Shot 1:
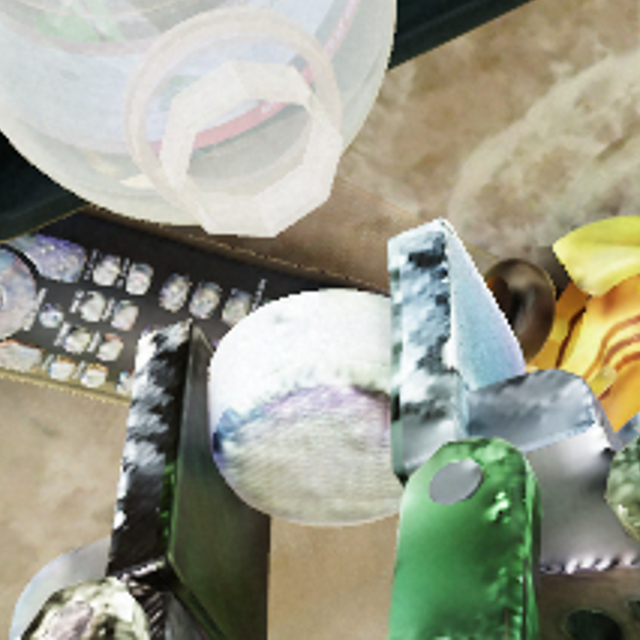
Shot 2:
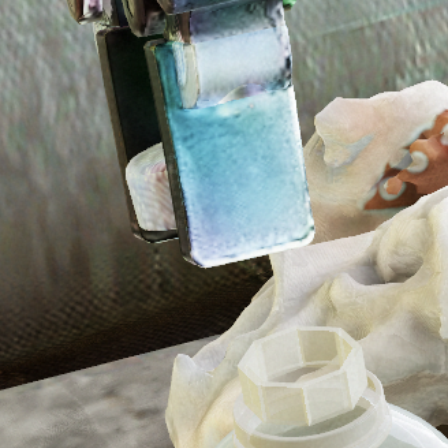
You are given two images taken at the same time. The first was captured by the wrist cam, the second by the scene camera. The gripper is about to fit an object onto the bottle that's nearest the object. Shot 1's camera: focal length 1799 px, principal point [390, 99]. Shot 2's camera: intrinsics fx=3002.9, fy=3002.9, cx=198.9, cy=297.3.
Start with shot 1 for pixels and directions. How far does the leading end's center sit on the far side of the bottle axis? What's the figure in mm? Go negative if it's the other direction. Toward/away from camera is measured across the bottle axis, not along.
8.9
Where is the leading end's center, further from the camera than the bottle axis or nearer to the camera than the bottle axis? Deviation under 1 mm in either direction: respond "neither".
Further
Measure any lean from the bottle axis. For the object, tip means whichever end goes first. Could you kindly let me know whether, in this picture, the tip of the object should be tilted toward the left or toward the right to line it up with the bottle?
The tip should be tilted toward the left.
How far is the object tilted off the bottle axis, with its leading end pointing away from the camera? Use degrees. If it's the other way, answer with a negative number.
-4
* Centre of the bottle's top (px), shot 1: [258, 164]
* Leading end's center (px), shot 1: [332, 377]
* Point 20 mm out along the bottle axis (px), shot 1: [300, 252]
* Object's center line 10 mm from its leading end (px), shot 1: [335, 447]
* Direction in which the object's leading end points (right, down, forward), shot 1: [-0.06, -0.61, 0.79]
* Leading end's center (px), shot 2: [216, 203]
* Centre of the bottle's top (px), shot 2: [299, 356]
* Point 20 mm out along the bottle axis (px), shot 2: [281, 255]
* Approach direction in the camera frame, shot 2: [0.17, 0.86, 0.47]
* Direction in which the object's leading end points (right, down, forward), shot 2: [0.29, 0.93, 0.23]
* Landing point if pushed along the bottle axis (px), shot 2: [246, 362]
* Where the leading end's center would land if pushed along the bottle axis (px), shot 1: [263, 228]
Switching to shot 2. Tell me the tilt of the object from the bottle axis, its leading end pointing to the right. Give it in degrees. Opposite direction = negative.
6
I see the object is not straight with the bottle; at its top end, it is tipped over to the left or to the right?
It is tipped to the left.
